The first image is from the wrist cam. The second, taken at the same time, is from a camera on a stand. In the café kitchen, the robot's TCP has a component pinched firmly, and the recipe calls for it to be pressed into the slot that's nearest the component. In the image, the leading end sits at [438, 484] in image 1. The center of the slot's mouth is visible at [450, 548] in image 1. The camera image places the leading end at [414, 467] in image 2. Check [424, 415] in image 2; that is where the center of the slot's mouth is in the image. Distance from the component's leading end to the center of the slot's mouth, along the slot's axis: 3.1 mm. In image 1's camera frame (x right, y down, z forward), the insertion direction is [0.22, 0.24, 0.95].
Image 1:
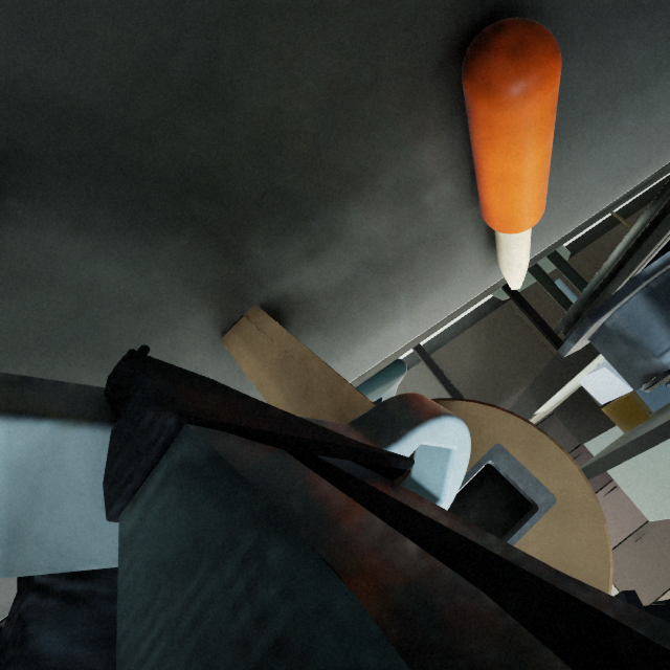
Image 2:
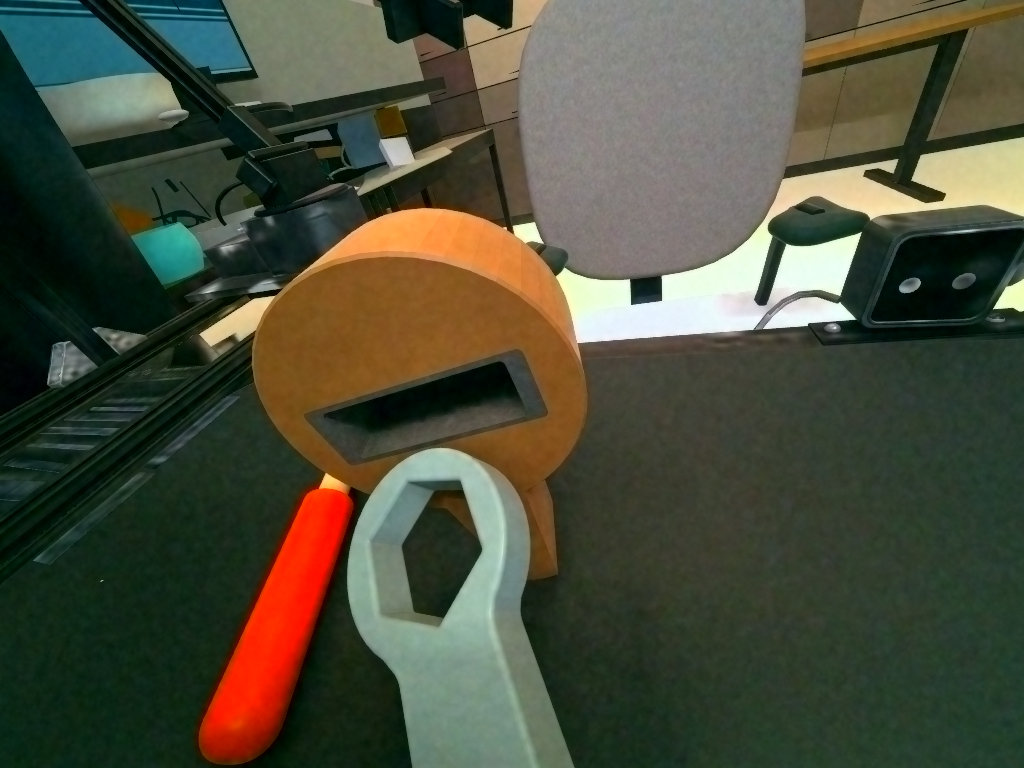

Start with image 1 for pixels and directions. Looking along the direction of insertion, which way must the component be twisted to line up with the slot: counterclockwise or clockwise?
clockwise
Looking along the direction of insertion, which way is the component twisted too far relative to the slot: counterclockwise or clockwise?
counterclockwise
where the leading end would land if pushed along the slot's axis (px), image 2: [417, 457]
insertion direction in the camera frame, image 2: [0.02, -0.61, 0.79]
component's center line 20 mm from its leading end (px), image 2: [436, 552]
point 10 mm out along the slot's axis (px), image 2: [413, 450]
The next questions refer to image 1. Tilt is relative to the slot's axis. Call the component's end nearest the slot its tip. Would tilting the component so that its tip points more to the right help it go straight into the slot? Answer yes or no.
no
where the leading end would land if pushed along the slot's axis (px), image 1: [439, 485]
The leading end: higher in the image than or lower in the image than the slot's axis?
higher
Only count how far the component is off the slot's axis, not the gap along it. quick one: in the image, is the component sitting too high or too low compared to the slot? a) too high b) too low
a
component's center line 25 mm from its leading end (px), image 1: [376, 484]
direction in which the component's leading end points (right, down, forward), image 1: [0.62, 0.20, 0.76]
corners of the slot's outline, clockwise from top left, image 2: [321, 414], [503, 359], [529, 415], [361, 458]
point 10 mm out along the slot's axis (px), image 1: [448, 552]
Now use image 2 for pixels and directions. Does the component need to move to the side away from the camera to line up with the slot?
No
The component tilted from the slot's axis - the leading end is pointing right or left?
left
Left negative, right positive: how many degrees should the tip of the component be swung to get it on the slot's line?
25.6°
